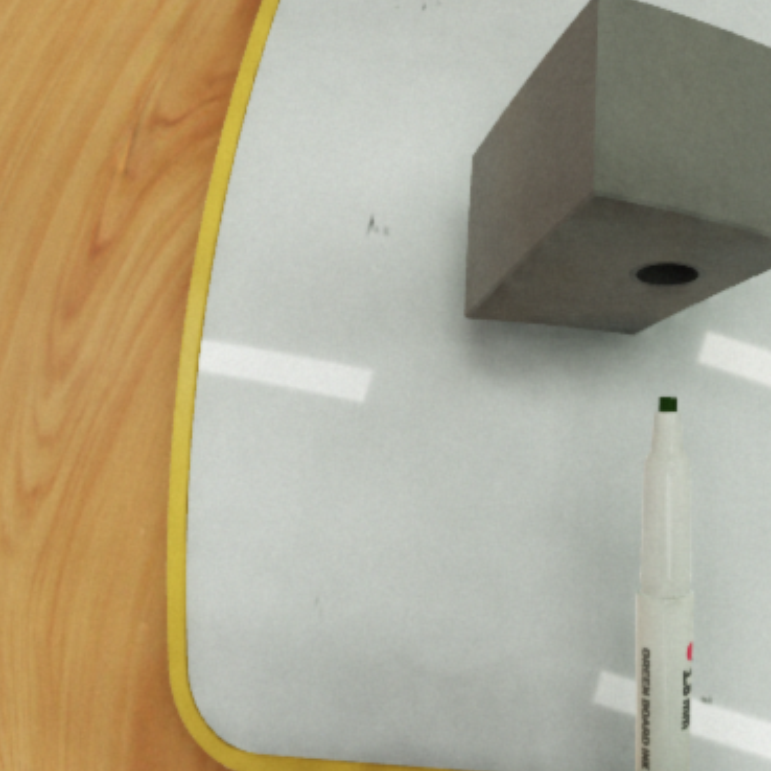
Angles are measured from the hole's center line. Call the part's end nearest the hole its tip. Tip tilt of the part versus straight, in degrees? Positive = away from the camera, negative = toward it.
-11°

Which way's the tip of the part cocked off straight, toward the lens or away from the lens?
Toward

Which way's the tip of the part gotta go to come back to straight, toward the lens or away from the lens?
Away

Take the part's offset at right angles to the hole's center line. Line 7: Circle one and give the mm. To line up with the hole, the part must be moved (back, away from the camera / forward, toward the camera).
Back, away from the camera, 6.3 mm
